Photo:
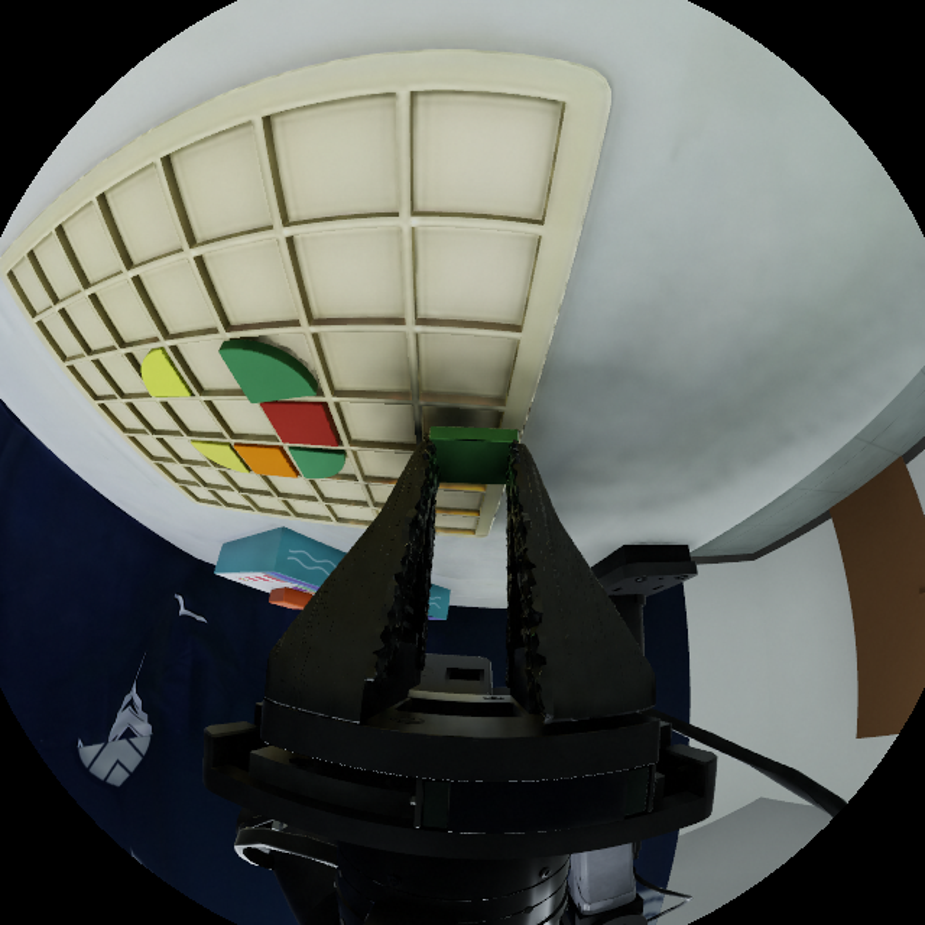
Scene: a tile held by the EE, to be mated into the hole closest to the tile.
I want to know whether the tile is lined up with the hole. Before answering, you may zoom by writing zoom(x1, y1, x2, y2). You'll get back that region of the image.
zoom(390, 330, 620, 560)
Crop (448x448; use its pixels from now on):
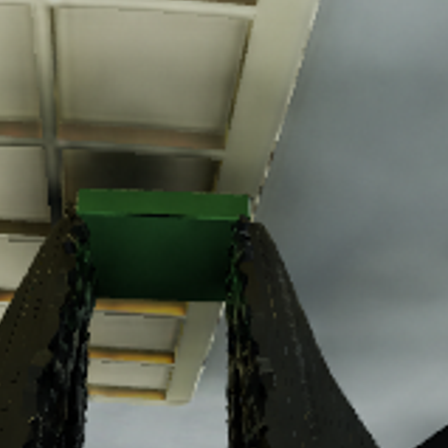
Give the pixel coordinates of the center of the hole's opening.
(136, 202)
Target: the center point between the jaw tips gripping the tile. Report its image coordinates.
(162, 231)
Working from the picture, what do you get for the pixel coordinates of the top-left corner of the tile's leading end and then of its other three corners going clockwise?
(77, 187), (249, 193), (230, 280), (88, 275)
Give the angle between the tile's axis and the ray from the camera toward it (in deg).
56°
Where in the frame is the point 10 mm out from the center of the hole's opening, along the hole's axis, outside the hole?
(132, 249)
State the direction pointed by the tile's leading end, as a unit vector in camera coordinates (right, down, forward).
[0.05, -0.85, 0.53]
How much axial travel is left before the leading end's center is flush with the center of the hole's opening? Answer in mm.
11 mm
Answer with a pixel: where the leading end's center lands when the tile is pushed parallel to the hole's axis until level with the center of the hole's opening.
(164, 185)
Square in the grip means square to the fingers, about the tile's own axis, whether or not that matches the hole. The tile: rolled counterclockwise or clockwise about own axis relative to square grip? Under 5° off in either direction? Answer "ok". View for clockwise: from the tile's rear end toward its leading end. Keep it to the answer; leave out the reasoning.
ok
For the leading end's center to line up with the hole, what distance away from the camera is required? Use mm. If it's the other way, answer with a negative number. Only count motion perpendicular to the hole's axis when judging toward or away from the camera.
5
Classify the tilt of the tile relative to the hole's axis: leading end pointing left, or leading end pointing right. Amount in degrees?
left, 1°
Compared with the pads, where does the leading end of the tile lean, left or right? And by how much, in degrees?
0°
